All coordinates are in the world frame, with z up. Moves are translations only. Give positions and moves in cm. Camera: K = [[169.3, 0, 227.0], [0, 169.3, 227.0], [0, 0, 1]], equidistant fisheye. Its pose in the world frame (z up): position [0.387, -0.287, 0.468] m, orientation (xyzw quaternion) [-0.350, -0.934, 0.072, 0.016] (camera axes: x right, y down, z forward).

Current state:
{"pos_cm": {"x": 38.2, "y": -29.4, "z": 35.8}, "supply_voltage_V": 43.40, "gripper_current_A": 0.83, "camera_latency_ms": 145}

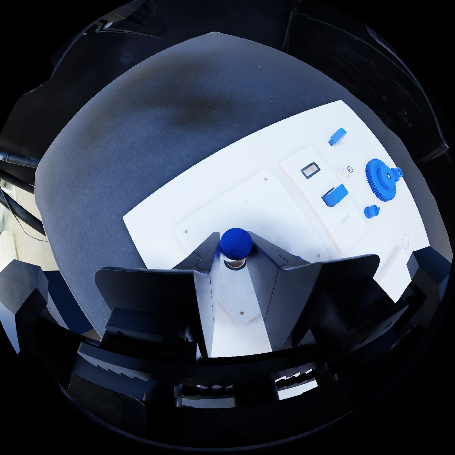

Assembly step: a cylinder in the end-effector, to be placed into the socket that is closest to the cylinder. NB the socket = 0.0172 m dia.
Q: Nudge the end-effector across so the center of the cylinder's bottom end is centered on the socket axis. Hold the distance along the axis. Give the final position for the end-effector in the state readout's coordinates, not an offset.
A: {"x": 38.2, "y": -28.6, "z": 35.8}
